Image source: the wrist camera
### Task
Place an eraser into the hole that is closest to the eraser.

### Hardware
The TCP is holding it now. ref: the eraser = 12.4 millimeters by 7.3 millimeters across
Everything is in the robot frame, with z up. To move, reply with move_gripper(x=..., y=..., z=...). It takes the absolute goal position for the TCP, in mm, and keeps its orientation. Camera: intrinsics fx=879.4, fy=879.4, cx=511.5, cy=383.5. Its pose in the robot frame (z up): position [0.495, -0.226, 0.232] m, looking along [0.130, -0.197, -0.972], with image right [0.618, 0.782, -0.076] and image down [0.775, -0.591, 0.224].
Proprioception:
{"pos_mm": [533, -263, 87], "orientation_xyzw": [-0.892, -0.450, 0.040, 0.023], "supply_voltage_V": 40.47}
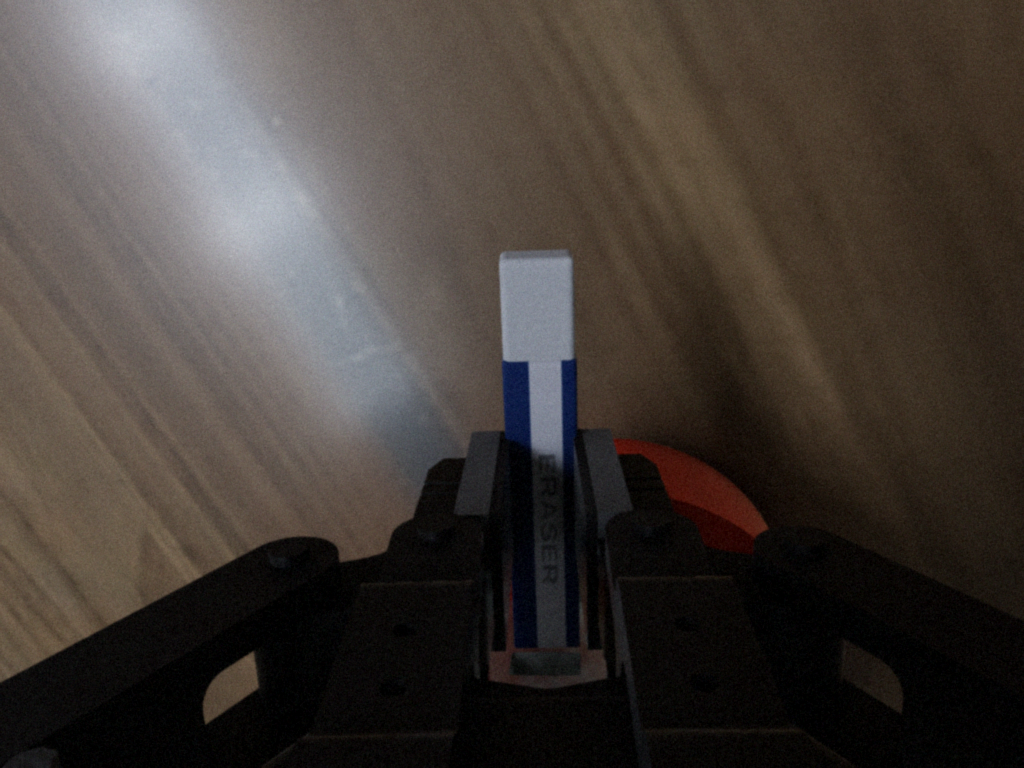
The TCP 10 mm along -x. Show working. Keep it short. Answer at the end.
Now at [533, -263, 87]
Move by [-10, 0, 0]
x: 533 - 10 = 523
y: -263 + 0 = -263
z: 87 + 0 = 87
Final answer: move_gripper(x=523, y=-263, z=87)

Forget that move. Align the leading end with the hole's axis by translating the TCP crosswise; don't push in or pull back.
move_gripper(x=533, y=-263, z=91)

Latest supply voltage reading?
40.47 V
